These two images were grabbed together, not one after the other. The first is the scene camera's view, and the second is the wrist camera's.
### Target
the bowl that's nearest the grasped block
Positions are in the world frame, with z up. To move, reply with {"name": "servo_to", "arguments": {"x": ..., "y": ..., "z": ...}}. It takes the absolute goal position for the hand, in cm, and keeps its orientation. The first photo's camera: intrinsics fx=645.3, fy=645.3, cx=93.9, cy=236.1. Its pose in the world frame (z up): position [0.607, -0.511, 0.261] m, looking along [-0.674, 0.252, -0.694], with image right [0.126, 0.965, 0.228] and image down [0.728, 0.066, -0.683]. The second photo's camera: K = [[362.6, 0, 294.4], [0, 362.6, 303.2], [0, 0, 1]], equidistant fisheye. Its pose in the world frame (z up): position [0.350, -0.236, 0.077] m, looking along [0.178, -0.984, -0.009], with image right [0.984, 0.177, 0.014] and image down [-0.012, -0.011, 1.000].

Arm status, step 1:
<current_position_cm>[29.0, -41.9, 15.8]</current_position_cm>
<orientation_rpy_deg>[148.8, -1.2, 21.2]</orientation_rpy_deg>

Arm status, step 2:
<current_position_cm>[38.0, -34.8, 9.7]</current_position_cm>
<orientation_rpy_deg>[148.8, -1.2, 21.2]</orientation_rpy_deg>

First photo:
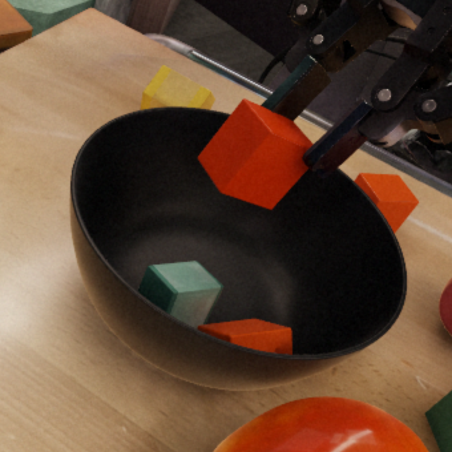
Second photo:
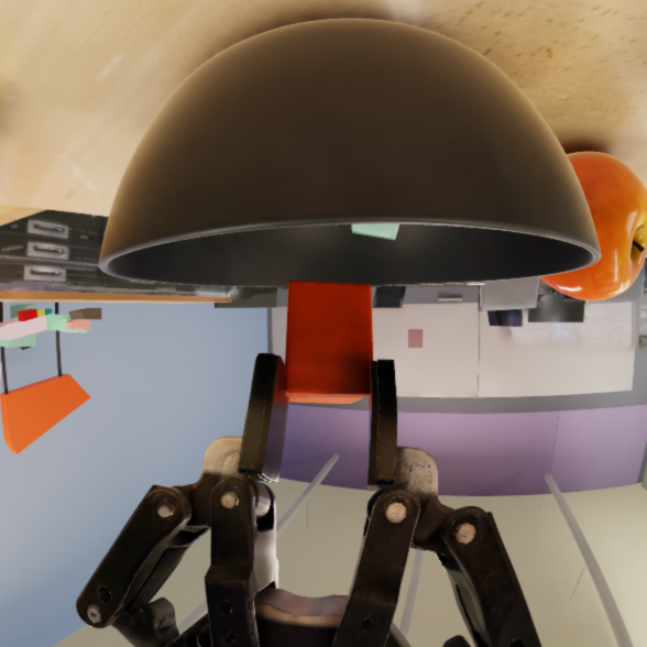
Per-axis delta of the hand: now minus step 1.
[9.0, 7.1, -6.1]
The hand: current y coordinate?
-34.8
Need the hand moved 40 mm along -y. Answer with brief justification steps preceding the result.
Now at [38.0, -34.8, 9.7]
Move by [0.0, -4.0, 0.0]
x: 38.0 + 0.0 = 38.0
y: -34.8 - 4.0 = -38.8
z: 9.7 + 0.0 = 9.7
Answer: {"name": "servo_to", "arguments": {"x": 38.0, "y": -38.8, "z": 9.7}}
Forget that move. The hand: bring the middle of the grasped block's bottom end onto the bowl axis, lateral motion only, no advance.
{"name": "servo_to", "arguments": {"x": 38.8, "y": -34.3, "z": 9.7}}
